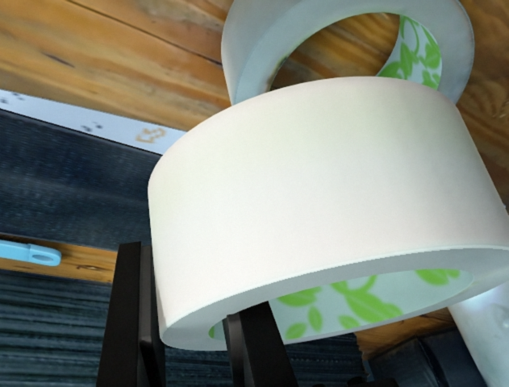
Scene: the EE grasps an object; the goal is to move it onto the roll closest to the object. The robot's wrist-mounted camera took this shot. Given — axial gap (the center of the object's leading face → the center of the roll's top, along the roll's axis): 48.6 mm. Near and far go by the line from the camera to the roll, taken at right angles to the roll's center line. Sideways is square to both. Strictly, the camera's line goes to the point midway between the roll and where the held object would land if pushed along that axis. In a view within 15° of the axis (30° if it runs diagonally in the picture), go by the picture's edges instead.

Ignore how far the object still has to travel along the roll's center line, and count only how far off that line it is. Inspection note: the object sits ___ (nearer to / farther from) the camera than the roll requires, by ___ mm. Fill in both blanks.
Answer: Nearer to, 19.7 mm

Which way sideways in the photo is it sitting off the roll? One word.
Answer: left

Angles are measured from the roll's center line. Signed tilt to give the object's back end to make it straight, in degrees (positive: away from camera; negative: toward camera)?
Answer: -12.8°

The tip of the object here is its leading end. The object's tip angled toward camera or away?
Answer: toward

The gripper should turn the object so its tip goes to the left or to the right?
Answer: So the tip goes to the left.

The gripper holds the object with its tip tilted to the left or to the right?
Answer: The tip is tilted to the right.

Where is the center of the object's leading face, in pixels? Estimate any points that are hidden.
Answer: (303, 181)

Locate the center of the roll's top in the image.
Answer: (353, 98)

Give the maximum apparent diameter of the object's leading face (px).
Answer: 321 px

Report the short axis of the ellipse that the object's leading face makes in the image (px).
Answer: 149 px

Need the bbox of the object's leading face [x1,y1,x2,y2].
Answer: [147, 74, 462, 240]

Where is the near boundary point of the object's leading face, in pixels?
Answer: (242, 99)

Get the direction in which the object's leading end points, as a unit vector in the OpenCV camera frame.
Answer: [-0.17, -0.88, 0.44]

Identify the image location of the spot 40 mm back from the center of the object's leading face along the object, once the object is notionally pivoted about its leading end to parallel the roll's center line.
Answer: (338, 282)

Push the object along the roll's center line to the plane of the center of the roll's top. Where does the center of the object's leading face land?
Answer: (274, 96)
